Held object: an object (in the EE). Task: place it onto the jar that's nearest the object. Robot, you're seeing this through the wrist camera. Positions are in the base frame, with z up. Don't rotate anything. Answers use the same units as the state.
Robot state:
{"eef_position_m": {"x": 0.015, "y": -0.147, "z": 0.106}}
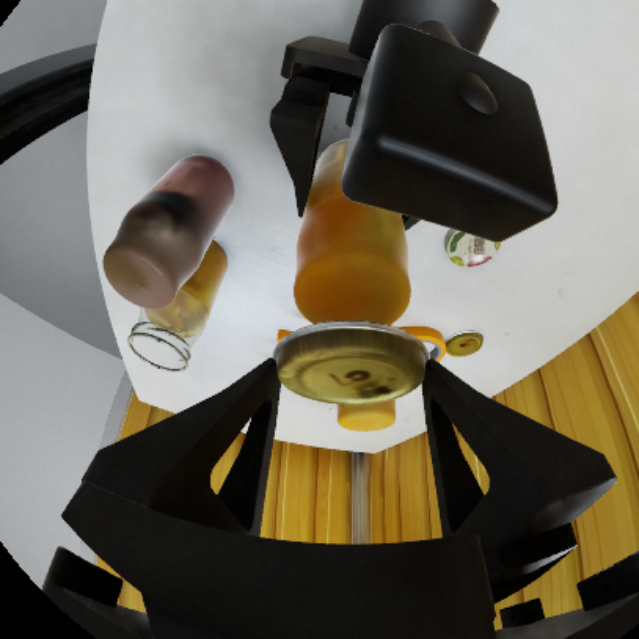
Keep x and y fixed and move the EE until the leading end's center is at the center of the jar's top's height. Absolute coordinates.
{"x": 0.015, "y": -0.147, "z": 0.080}
